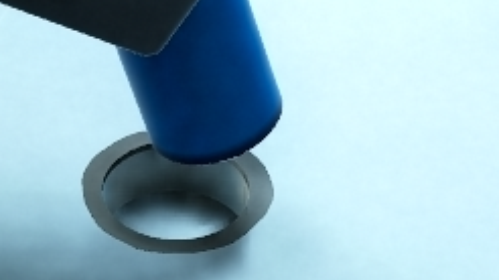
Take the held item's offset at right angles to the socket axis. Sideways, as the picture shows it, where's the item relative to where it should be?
Too far right

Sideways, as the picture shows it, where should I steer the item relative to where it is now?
Further left

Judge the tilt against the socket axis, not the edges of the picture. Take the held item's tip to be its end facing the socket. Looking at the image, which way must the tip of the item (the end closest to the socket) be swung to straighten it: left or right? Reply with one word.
left

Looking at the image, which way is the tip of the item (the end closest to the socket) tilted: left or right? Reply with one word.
right
